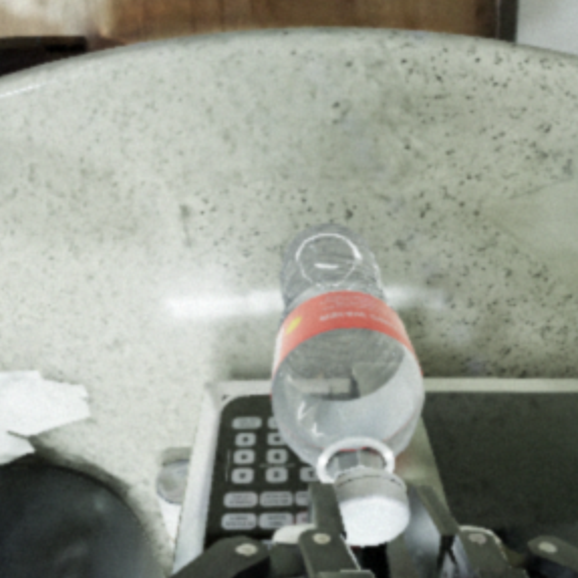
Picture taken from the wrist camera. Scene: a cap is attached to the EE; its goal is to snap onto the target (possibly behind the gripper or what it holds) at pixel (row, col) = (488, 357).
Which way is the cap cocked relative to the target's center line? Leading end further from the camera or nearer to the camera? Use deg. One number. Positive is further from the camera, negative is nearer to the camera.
-1

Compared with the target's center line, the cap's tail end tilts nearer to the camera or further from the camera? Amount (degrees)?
1° further

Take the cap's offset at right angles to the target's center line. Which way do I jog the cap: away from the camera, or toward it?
away

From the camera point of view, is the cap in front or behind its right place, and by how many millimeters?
In front, 3 mm

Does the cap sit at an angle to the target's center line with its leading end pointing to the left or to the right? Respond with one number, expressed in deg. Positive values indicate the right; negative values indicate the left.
0
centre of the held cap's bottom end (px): [365, 496]
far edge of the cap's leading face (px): [368, 521]
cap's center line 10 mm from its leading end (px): [369, 519]
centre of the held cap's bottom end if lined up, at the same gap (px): [359, 502]
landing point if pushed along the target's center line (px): [363, 481]
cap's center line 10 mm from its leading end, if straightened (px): [369, 519]
